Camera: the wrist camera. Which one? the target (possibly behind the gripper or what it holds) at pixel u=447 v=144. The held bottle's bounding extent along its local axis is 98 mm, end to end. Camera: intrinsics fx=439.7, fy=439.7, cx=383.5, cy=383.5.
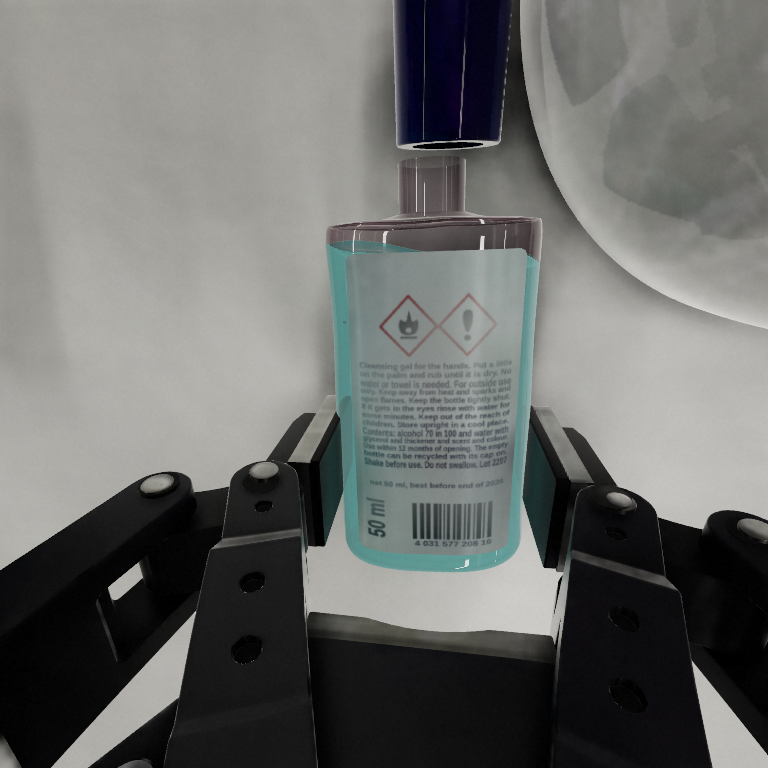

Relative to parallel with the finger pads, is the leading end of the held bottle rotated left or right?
left
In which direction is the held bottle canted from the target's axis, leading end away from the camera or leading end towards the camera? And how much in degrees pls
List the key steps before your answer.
Leading end at [431, 162]
50 mm back along its center line: [431, 378]
If it were straight, that would be at [430, 372]
The difference has a component of 6.8 px towards the camera
At about 1.43 px/mm, that's 6.8 / 1.43 = 4.8 mm
Its rear end leans asin(4.8 / 50) = 6° that way, so its leading end points away from the camera
Final answer: away, 6°
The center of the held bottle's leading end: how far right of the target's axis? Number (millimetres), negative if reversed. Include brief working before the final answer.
Leading end at [431, 162], target at [447, 144]
Gap along the axis ≈ 3.2 mm
Pushed straight in, it lands at [431, 146]
Its miss has a component of 16.1 px left
Scale that way ≈ 4.64 px/mm
Offset = 16.1 / 4.64 = 3.5 mm
Final answer: -3.5
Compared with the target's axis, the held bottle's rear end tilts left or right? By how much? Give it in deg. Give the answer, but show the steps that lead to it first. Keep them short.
Leading end at [431, 162]
50 mm back along its center line: [431, 378]
If it were straight, that would be at [430, 372]
The difference has a component of 1.3 px right
At about 3.85 px/mm, that's 1.3 / 3.85 = 0.3 mm
Its rear end leans asin(0.3 / 50) = 0° that way
Final answer: 0°
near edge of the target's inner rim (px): [448, 140]
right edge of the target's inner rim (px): [483, 142]
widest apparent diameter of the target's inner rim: 71 px
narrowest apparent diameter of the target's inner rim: 7 px
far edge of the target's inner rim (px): [447, 148]
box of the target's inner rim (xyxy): [412, 140, 483, 148]
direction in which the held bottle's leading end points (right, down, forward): [-0.03, -0.95, -0.30]
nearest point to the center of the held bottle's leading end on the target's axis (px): [447, 161]
